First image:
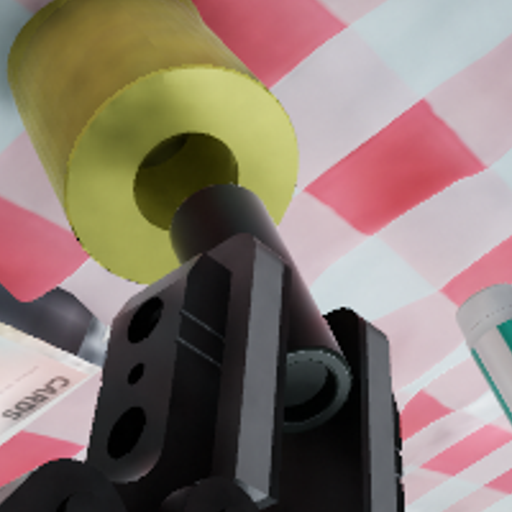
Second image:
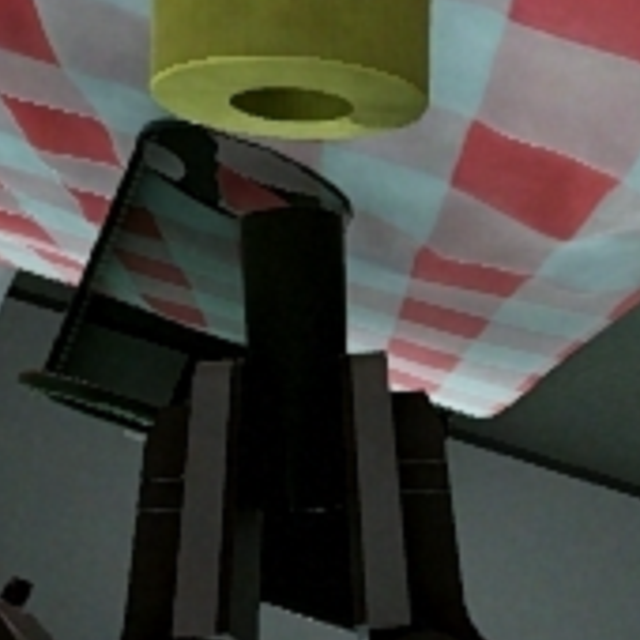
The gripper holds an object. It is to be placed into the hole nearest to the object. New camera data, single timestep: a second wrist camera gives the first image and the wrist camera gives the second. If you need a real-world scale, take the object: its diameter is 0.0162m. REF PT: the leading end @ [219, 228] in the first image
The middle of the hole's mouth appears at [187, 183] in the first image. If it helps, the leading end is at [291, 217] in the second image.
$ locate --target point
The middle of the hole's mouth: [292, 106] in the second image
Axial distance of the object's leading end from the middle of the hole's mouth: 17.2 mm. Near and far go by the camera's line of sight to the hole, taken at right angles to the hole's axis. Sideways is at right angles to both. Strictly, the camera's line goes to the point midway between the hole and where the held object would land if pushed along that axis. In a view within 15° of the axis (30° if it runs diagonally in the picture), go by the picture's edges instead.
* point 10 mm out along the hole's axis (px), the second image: [290, 170]

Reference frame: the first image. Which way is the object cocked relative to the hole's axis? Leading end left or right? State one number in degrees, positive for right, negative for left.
+4

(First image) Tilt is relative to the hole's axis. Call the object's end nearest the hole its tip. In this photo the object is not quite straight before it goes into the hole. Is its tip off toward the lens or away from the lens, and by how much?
Away from the lens, 3°
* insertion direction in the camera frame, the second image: [0.02, -1.00, 0.03]
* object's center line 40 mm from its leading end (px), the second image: [303, 481]
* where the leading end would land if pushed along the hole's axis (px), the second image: [294, 106]
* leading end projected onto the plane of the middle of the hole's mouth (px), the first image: [186, 181]
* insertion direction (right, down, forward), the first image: [-0.37, -0.52, 0.77]
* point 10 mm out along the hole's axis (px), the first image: [205, 210]
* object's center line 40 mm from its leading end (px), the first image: [293, 376]
